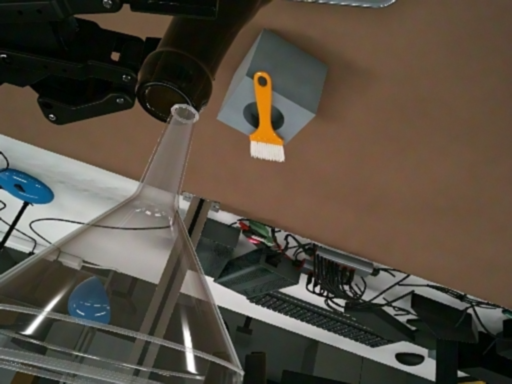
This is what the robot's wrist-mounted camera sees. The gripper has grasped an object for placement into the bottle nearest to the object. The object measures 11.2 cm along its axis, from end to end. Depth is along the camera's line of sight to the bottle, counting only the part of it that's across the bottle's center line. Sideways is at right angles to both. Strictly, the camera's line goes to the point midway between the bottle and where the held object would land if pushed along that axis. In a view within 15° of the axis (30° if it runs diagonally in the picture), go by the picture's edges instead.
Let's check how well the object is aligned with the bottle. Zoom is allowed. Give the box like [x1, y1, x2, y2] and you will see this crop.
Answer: [110, 50, 260, 200]
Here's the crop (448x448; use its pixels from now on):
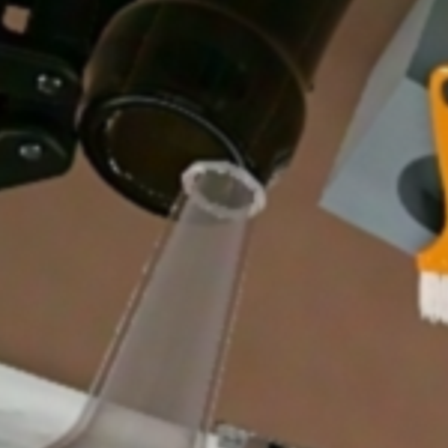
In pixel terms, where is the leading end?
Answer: (225,186)
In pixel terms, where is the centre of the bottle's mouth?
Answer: (167,161)
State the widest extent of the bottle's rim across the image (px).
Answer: 141
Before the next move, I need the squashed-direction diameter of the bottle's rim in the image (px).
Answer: 81
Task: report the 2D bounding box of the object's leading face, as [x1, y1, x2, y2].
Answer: [184, 157, 266, 213]
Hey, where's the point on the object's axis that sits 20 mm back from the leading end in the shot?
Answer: (187,297)
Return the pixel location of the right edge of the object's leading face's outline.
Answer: (264,202)
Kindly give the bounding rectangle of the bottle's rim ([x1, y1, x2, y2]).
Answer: [102, 110, 232, 209]
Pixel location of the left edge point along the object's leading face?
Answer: (185,168)
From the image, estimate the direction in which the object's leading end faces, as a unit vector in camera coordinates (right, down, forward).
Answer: [0.19, -0.86, 0.48]
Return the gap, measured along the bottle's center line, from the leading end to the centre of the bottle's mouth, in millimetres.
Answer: 2
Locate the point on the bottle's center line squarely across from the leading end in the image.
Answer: (163,169)
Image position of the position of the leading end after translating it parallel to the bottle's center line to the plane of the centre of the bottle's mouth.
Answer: (228,178)
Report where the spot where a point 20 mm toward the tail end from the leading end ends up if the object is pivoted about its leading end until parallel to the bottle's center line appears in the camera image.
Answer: (176,291)
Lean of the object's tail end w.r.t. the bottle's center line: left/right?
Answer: Right
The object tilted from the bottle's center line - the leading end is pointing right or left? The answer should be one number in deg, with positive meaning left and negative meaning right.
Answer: 4.7
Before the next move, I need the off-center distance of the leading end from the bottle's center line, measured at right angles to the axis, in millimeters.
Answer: 10
